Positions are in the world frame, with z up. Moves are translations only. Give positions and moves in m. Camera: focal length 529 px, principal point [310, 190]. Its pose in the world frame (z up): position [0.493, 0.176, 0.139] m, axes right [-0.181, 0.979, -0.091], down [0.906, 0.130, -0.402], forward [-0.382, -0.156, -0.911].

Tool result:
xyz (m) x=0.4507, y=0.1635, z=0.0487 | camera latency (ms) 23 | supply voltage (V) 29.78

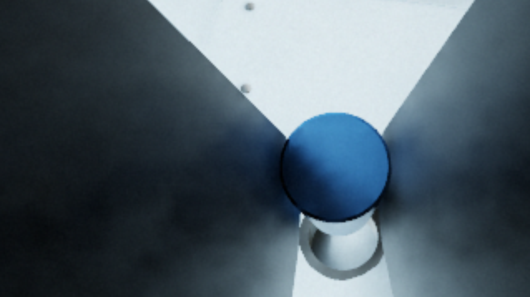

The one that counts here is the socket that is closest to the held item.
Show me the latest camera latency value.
23 ms

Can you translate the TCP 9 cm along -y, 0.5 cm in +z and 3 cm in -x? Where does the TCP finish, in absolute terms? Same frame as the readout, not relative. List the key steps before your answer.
Now at x=0.4507, y=0.1635, z=0.0487
Move by x=-0.0300, y=-0.0900, z=0.0050
x: 0.4507 - 0.0300 = 0.4207
y: 0.1635 - 0.0900 = 0.0735
z: 0.0487 + 0.0050 = 0.0537
Answer: x=0.4207, y=0.0735, z=0.0537
